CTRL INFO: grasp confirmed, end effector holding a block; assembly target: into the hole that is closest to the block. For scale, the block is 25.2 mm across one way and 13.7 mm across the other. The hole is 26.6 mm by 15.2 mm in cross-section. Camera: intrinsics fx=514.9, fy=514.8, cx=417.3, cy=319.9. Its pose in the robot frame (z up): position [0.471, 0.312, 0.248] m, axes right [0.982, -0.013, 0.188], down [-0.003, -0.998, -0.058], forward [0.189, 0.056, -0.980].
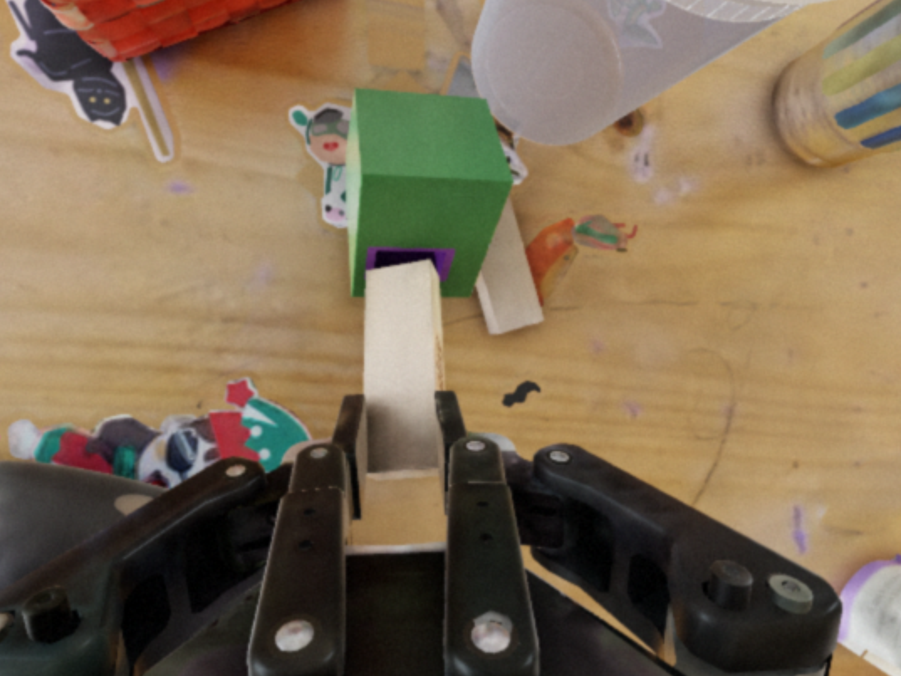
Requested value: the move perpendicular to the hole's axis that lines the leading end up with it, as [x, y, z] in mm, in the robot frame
[2.7, 0.1, 0.2]
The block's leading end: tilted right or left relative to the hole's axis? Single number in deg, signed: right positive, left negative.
+5
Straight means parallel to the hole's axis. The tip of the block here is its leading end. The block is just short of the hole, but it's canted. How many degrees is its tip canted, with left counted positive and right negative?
-5°
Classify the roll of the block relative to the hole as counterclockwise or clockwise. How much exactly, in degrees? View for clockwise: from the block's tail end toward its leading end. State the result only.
Counterclockwise, 25°
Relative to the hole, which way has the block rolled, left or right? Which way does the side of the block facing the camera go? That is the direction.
Left
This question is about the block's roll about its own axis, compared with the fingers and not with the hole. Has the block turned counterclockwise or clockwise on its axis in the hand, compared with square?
Counterclockwise
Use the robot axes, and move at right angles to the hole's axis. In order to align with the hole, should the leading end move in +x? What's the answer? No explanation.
Yes
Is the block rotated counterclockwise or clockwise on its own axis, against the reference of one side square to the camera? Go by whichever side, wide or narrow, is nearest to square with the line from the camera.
Counterclockwise
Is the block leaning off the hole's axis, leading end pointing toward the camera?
Yes
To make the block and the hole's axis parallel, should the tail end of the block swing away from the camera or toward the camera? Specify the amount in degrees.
Toward, 9°
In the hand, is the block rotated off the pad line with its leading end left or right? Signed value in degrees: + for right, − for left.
+1
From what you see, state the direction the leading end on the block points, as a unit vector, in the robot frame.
[0.06, 0.92, -0.39]
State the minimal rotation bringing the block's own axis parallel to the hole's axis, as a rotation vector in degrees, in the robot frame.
[-9, 2, 3]
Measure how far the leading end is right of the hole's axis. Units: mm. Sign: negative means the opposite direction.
-2.7
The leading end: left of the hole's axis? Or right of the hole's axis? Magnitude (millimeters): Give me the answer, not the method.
Left, 2.7 mm
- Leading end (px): (403, 273)
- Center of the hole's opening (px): (409, 264)
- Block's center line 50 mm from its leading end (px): (405, 400)
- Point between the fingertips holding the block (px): (399, 420)
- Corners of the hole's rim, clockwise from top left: (376, 250), (446, 252), (439, 278), (372, 277)
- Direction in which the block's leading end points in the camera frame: [-0.03, -0.90, 0.44]
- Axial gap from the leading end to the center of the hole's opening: 4.3 mm
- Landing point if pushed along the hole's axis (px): (401, 265)
